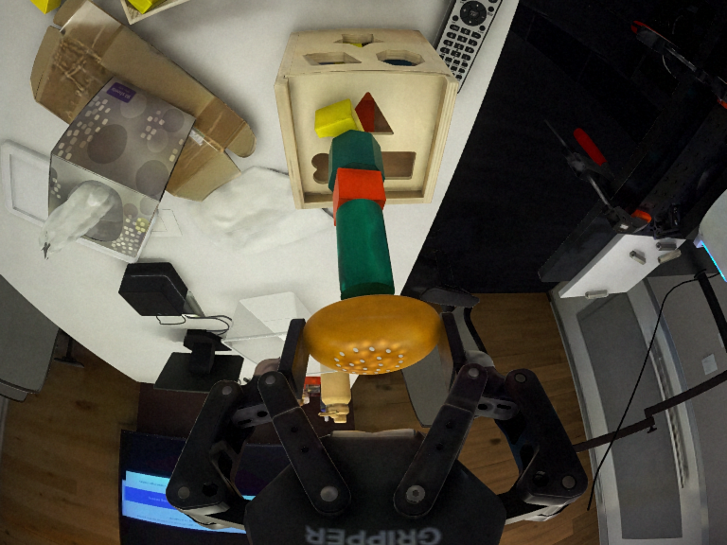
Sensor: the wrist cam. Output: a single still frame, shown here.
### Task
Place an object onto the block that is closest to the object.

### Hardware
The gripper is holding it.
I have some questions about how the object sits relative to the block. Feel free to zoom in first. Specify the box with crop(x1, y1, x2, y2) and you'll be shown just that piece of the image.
crop(270, 210, 490, 430)
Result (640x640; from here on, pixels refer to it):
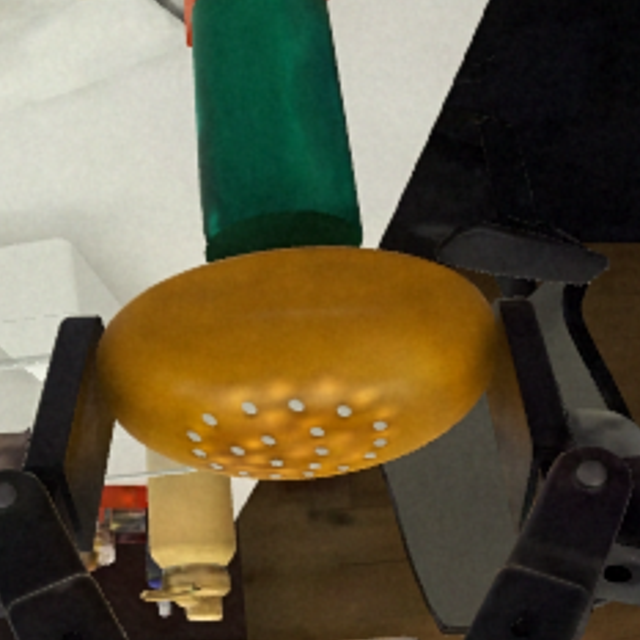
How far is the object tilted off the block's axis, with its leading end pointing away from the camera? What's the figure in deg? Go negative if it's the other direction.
5
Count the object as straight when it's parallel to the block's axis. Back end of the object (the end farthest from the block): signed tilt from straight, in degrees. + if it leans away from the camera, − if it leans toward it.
-5°
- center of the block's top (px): (284, 251)
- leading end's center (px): (296, 350)
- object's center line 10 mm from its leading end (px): (301, 401)
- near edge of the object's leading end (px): (285, 242)
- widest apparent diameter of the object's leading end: 395 px
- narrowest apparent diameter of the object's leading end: 182 px
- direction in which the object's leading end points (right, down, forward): [-0.07, -0.80, 0.60]
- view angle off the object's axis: 63 degrees
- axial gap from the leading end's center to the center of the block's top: 20.2 mm
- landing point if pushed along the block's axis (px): (286, 251)
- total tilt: 5 degrees
